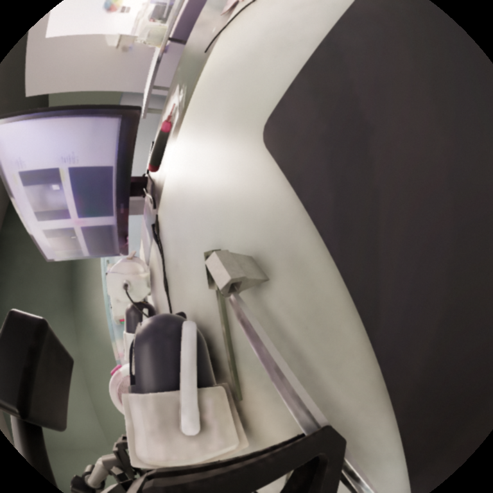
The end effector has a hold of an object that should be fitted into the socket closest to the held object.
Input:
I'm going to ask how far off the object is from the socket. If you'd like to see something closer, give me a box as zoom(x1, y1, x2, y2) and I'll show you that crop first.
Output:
zoom(190, 230, 290, 330)
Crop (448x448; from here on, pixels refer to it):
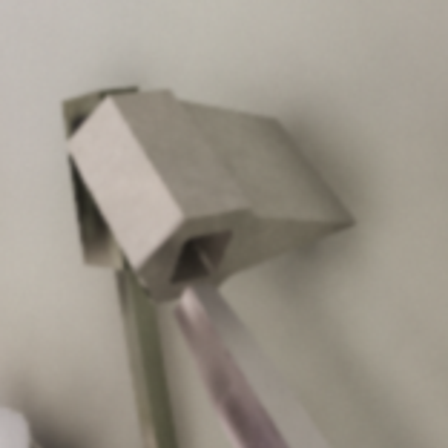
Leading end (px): (193, 299)
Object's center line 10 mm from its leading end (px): (225, 354)
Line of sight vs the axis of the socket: 58°
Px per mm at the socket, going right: 7.5
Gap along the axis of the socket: 0.0009 m
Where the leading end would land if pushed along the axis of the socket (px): (190, 293)
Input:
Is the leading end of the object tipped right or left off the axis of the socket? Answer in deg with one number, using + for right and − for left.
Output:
1
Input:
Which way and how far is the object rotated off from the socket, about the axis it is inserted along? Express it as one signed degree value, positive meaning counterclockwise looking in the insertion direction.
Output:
-9°
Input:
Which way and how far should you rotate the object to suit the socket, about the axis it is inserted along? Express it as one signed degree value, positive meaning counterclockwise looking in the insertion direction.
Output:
+9°
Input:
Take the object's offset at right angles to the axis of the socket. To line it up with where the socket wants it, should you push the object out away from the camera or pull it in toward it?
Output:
Pull in
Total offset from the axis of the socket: 0.0079 m
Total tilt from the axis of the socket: 2°
